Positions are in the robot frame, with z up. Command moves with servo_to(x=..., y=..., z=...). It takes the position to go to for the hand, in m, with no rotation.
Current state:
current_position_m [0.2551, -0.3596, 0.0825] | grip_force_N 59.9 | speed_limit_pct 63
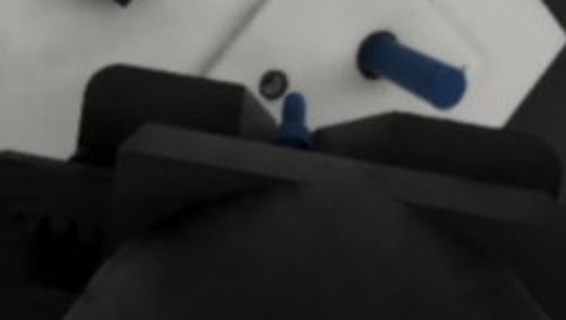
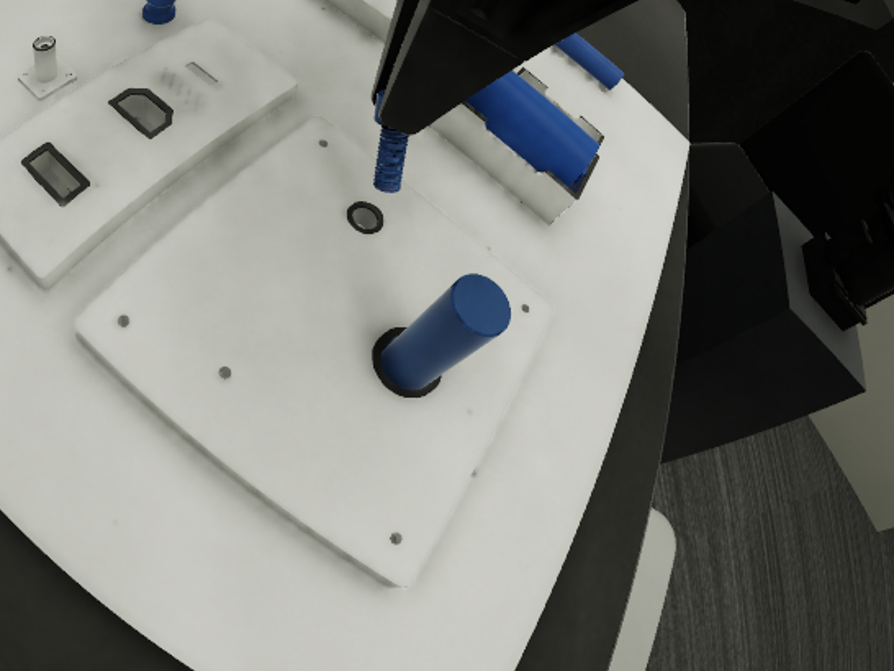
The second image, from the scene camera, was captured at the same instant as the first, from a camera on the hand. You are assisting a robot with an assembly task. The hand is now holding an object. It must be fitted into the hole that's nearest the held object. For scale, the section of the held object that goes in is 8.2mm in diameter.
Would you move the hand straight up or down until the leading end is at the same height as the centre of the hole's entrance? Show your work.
Now at [0.2551, -0.3596, 0.0825]
Move by [0.0000, 0.0000, -0.0177]
x: 0.2551 + 0.0000 = 0.2551
y: -0.3596 + 0.0000 = -0.3596
z: 0.0825 - 0.0177 = 0.0648
=> servo_to(x=0.2551, y=-0.3596, z=0.0648)
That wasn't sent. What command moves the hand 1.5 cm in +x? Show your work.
Now at [0.2551, -0.3596, 0.0825]
Move by [0.0150, 0.0000, 0.0000]
x: 0.2551 + 0.0150 = 0.2701
y: -0.3596 + 0.0000 = -0.3596
z: 0.0825 + 0.0000 = 0.0825
=> servo_to(x=0.2701, y=-0.3596, z=0.0825)
